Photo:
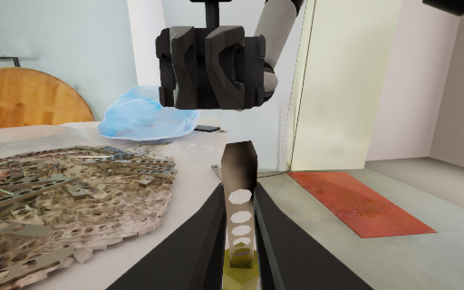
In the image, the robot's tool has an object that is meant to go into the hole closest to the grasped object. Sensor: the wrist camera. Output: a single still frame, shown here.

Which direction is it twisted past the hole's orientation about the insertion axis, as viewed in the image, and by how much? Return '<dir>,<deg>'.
counterclockwise,11
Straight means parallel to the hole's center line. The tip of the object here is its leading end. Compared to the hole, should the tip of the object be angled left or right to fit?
Left.
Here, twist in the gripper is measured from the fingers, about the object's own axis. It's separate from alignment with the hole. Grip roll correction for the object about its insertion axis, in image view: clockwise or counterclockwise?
clockwise
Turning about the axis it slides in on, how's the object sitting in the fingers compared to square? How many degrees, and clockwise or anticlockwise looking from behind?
10 degrees anticlockwise
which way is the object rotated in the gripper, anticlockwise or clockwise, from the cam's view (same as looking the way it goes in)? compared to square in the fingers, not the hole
anticlockwise
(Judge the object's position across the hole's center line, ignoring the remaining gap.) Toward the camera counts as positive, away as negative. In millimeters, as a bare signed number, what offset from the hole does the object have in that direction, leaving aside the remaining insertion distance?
-1.8
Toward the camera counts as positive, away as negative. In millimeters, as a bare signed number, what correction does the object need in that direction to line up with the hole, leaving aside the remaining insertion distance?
1.8
